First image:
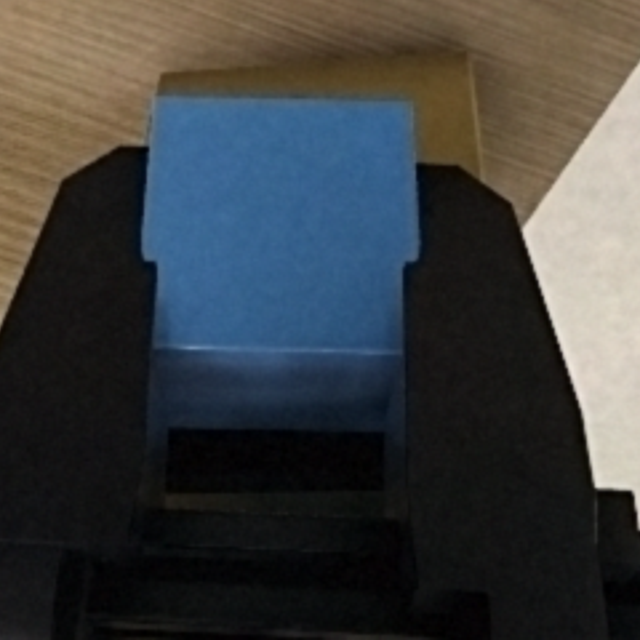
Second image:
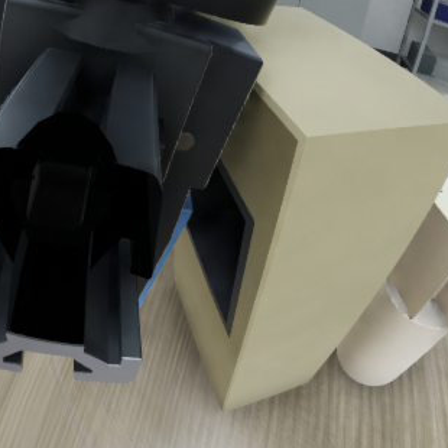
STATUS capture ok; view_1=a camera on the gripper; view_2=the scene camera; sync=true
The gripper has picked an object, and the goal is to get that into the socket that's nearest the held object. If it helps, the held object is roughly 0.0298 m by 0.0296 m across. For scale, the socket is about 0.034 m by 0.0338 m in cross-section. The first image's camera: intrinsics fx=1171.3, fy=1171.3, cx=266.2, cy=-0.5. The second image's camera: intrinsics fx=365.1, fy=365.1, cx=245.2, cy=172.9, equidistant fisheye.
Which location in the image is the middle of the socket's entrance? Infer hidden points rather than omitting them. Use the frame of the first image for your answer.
(261, 363)
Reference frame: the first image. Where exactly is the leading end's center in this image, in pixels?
(278, 312)
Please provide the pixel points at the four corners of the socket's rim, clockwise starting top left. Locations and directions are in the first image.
(158, 275), (387, 265), (389, 470), (115, 476)
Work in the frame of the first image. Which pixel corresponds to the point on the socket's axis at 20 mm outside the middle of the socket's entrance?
(238, 255)
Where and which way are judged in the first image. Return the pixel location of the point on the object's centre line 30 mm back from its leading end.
(280, 216)
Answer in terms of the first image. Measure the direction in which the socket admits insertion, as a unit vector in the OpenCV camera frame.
[0.15, 0.84, 0.53]
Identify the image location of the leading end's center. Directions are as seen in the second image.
(158, 214)
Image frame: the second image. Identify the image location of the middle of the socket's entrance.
(206, 219)
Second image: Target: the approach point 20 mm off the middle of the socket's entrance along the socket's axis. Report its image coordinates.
(114, 235)
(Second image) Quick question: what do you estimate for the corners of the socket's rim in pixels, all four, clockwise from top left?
(188, 111), (245, 221), (226, 324), (185, 218)
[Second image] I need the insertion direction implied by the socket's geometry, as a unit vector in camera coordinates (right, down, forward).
[0.92, -0.14, 0.36]
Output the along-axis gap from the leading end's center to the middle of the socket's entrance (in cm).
0.97 cm
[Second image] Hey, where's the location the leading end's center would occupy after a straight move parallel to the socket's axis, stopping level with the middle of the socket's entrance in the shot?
(201, 207)
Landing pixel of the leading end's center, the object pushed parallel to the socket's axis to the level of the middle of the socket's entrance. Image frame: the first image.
(288, 363)
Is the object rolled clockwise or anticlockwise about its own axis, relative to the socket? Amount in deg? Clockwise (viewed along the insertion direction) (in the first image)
anticlockwise, 2 degrees
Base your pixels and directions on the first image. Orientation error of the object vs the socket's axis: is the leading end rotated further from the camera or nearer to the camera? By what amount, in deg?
further, 24 degrees
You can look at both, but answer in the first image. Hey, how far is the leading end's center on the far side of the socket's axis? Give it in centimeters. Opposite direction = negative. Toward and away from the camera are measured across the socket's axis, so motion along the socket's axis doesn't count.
-0.11
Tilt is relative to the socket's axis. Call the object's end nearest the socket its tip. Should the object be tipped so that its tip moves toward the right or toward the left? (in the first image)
Its tip should move toward the right.
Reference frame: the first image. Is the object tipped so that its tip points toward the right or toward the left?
Its tip points toward the left.
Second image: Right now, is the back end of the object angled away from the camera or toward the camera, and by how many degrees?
Toward the camera, 10 degrees
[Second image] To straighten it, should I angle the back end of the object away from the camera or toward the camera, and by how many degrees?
Away from the camera, 10 degrees
